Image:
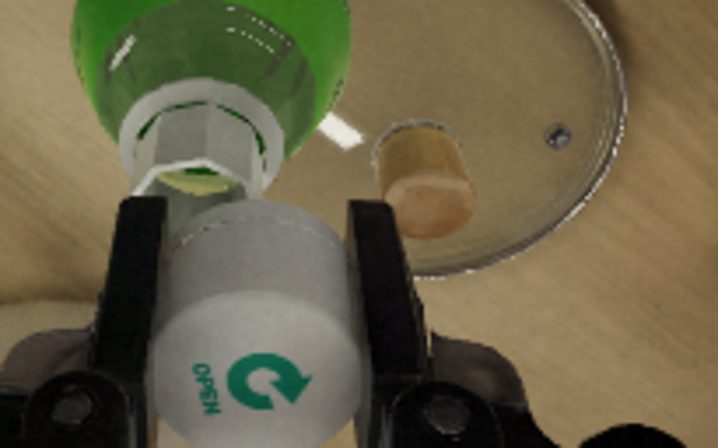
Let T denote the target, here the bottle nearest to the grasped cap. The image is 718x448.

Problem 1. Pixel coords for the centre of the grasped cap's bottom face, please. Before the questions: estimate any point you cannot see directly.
(255, 280)

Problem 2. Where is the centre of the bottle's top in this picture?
(195, 212)

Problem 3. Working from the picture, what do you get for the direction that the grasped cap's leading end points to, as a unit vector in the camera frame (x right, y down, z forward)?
[0.06, -0.43, 0.90]

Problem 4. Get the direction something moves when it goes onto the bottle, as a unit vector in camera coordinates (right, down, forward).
[0.06, -0.53, 0.85]

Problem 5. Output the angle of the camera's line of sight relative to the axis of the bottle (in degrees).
41.5°

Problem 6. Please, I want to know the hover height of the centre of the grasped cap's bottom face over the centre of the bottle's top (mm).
26.9 mm

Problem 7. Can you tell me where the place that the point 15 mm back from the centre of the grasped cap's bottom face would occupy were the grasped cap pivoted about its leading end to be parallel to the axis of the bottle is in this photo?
(254, 360)

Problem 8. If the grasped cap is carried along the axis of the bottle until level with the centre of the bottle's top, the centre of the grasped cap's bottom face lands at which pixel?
(257, 167)

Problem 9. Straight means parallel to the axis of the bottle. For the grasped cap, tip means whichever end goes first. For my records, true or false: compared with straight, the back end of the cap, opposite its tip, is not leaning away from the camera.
True

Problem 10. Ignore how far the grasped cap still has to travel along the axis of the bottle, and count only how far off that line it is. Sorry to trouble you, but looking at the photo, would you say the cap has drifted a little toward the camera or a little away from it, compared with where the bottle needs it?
toward

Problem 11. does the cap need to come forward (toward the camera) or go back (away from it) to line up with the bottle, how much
back, 11.1 mm

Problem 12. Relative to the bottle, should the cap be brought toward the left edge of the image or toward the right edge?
It should be brought toward the left edge.

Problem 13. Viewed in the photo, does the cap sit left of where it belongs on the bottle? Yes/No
No

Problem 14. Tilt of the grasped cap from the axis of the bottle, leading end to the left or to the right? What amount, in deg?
left, 0.1°
